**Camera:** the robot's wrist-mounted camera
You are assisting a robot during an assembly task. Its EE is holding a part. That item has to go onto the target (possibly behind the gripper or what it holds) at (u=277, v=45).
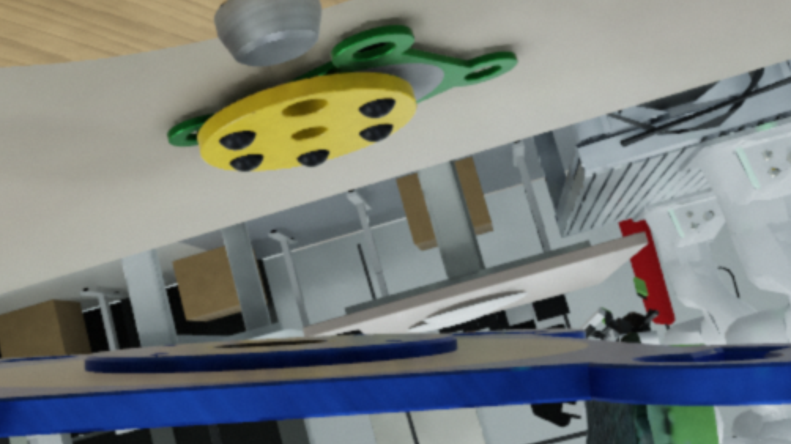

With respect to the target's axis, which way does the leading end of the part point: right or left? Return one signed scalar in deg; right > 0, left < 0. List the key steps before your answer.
Leading end at (271, 342)
10 mm back along its center line: (275, 430)
If it were straight, that would be at (293, 428)
The difference has a component of 17.8 px left
At about 8.85 px/mm, that's 17.8 / 8.85 = 2.0 mm
Its tail end leans asin(2.0 / 10) = 12° that way, so its leading end points right
So: 12
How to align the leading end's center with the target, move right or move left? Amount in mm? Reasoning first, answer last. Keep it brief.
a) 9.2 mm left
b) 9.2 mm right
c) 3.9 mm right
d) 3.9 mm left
Leading end at (271, 342), target at (277, 45)
Gap along the axis ≈ 31.0 mm
Pushed straight on, it lands at (206, 89)
Its miss has a component of 79.7 px left
Scale that way ≈ 8.69 px/mm
Offset = 79.7 / 8.69 = 9.2 mm
So: b
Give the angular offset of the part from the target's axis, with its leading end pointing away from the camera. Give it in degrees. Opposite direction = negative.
-5
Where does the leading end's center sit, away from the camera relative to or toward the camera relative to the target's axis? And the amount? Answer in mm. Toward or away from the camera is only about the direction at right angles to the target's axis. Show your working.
Leading end at (271, 342), target at (277, 45)
Gap along the axis ≈ 31.0 mm
Pushed straight on, it lands at (206, 89)
Its miss has a component of 25.1 px away from the camera
Scale that way ≈ 2.75 px/mm
Offset = 25.1 / 2.75 = 9.1 mm
So: away, 9.1 mm
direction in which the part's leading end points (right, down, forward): [-0.05, -1.00, 0.08]
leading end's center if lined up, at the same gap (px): (350, 315)
